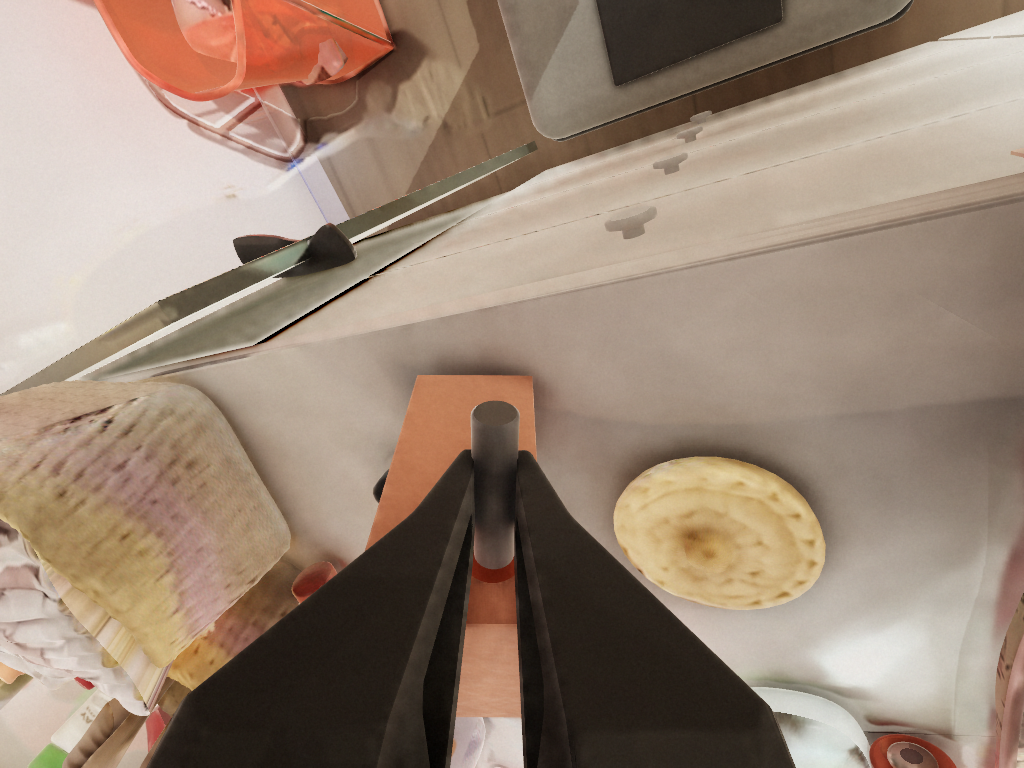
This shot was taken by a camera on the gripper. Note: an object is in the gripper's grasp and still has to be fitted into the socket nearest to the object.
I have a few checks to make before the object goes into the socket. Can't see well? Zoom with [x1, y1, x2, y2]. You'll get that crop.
[380, 440, 570, 630]
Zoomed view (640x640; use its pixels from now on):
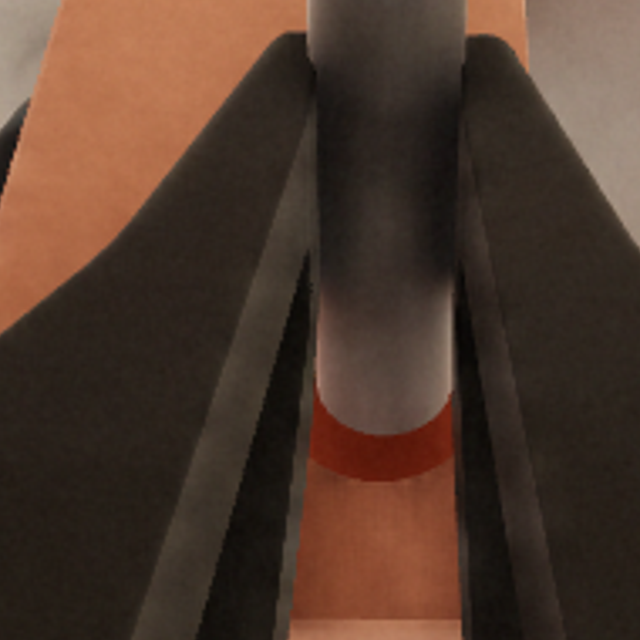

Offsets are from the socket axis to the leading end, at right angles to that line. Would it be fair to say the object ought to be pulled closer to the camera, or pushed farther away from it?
pushed

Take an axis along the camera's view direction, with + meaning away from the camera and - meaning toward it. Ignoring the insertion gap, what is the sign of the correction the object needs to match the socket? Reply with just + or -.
+

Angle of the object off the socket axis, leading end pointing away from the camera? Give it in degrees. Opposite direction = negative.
-2

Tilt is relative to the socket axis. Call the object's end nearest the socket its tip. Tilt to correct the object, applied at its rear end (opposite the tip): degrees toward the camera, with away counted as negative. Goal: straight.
2°

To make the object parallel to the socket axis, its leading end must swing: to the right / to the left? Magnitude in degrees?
Right, 1 degree

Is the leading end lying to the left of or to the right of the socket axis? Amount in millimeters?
0 mm

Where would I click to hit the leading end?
(384, 391)

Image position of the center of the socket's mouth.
(382, 394)

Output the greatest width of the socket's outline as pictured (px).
199 px

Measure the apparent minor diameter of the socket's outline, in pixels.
166 px

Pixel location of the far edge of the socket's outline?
(380, 314)

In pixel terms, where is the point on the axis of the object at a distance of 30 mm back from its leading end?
(387, 87)

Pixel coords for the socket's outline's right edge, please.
(481, 390)

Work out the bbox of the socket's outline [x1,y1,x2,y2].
[282, 315, 480, 481]

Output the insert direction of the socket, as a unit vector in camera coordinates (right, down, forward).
[0.00, 0.83, 0.55]

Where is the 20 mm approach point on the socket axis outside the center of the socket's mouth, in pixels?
(377, 213)

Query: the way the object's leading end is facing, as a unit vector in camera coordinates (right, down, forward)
[-0.02, 0.85, 0.53]

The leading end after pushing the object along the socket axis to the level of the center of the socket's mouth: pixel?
(385, 421)
